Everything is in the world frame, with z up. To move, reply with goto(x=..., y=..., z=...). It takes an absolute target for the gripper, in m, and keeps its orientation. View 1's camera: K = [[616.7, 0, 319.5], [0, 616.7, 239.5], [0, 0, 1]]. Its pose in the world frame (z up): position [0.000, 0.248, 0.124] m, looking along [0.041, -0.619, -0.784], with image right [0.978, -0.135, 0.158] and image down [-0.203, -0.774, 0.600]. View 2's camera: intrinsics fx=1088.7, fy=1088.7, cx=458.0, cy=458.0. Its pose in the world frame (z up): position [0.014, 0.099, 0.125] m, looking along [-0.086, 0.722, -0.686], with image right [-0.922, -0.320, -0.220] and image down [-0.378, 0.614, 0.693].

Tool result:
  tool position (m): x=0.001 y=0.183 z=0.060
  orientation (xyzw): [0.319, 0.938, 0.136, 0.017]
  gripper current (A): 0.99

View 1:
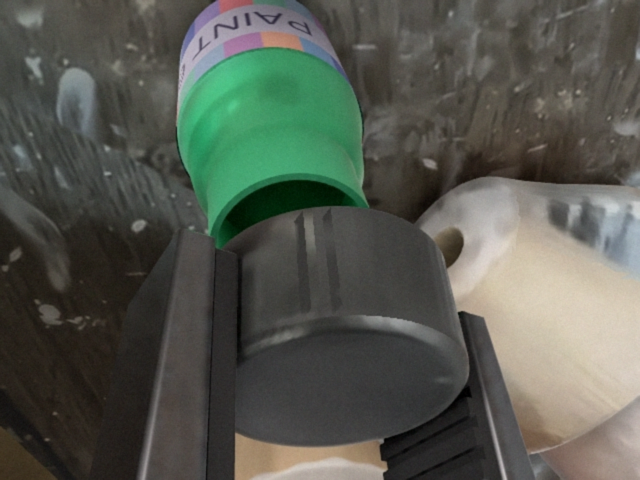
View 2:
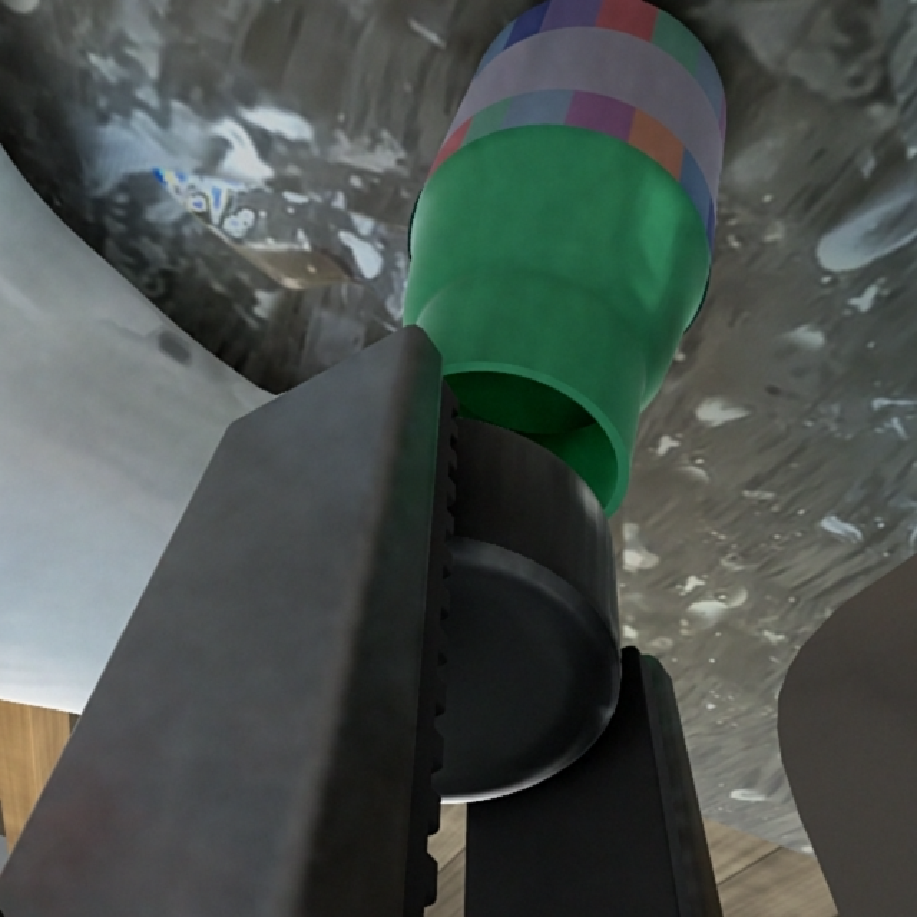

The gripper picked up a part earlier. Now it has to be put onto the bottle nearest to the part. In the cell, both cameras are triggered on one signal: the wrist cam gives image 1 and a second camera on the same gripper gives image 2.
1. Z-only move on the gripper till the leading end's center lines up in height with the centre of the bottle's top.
goto(x=0.001, y=0.183, z=0.046)

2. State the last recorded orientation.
[0.319, 0.938, 0.136, 0.017]
